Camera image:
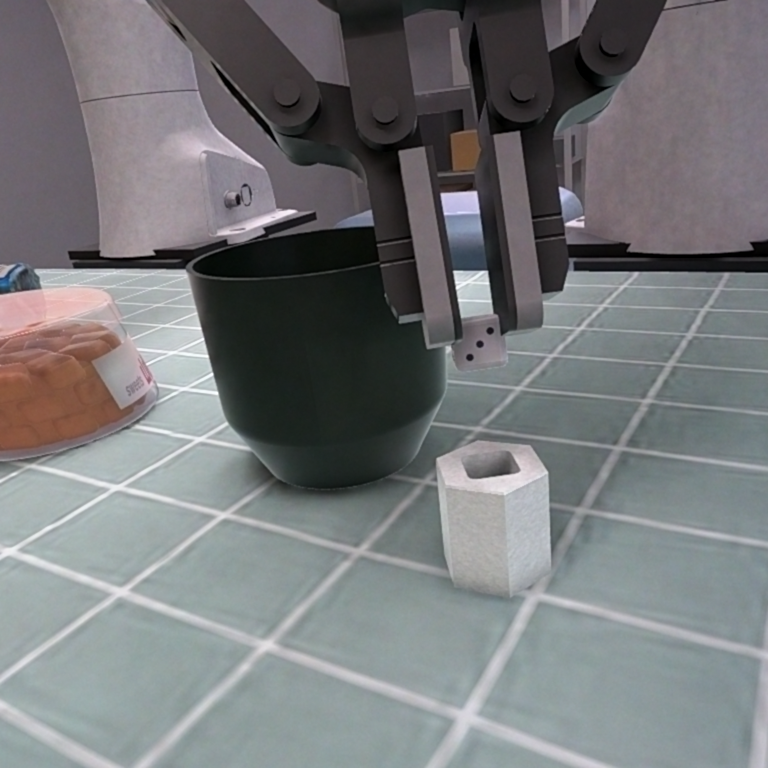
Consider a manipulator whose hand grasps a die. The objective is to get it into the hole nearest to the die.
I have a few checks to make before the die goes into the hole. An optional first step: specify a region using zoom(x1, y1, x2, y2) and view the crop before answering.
zoom(380, 280, 650, 550)
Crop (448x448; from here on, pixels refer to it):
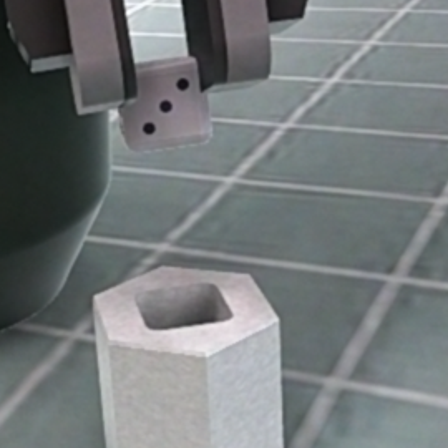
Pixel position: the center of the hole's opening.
(182, 305)
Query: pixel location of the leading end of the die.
(167, 145)
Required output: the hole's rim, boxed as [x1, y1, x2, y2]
[131, 281, 237, 332]
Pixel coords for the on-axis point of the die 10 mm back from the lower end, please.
(157, 71)
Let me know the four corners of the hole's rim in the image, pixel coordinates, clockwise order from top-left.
(131, 292), (214, 281), (237, 320), (147, 332)
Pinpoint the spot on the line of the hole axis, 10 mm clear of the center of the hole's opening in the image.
(178, 240)
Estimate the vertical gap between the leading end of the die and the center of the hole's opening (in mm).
23 mm
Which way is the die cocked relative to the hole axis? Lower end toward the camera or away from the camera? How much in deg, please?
toward, 14°
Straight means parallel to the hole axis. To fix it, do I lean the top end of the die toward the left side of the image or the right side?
Right side
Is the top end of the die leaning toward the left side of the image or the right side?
Left side
